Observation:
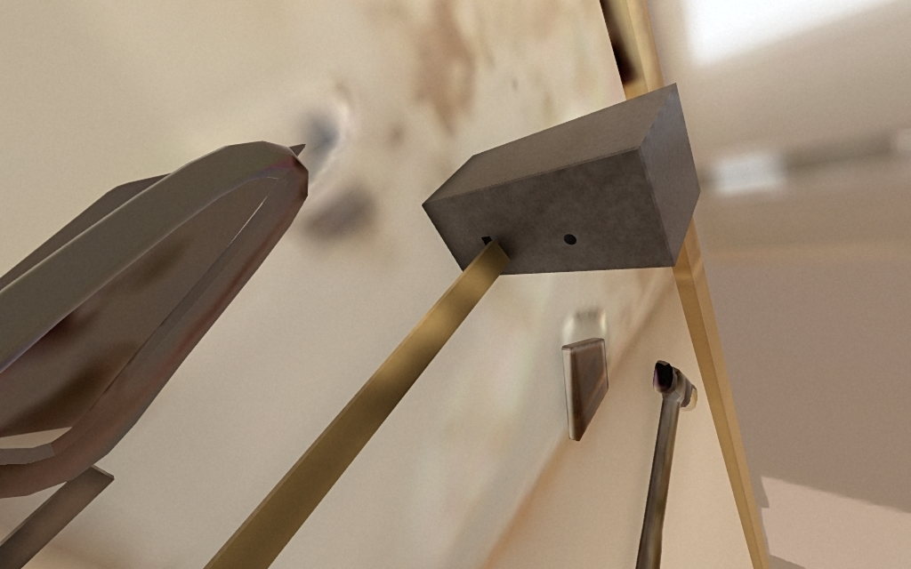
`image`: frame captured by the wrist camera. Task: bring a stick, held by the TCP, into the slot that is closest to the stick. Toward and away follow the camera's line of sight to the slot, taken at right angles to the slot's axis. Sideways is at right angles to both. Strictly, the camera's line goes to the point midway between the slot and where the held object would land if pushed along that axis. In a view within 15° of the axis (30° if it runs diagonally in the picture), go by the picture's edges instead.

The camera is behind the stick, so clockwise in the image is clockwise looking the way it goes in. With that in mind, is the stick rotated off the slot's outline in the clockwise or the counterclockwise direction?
It's rotated off in the counterclockwise direction.

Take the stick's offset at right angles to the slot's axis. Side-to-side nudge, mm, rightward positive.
-3 mm

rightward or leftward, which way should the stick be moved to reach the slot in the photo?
leftward

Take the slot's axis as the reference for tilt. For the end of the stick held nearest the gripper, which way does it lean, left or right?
left

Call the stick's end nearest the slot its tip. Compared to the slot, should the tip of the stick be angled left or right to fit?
Left.

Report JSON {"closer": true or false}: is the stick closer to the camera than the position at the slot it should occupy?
{"closer": true}
